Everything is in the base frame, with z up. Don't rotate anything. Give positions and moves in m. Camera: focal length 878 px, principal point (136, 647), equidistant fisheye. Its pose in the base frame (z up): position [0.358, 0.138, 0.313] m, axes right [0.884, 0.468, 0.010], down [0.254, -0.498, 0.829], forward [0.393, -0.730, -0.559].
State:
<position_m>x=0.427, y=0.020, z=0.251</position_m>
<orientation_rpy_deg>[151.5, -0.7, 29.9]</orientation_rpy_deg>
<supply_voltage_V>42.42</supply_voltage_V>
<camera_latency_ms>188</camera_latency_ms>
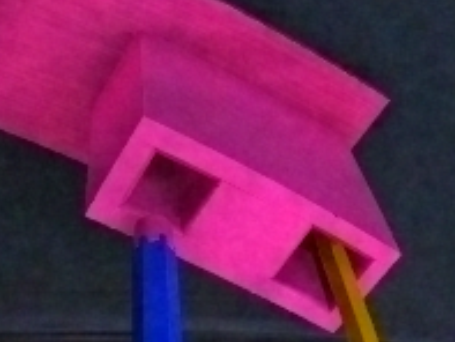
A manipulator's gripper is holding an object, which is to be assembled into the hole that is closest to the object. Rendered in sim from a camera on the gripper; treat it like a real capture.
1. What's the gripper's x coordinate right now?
0.427 m

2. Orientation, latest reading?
[151.5, -0.7, 29.9]

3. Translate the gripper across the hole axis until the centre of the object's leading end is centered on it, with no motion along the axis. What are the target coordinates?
x=0.427, y=0.029, z=0.251
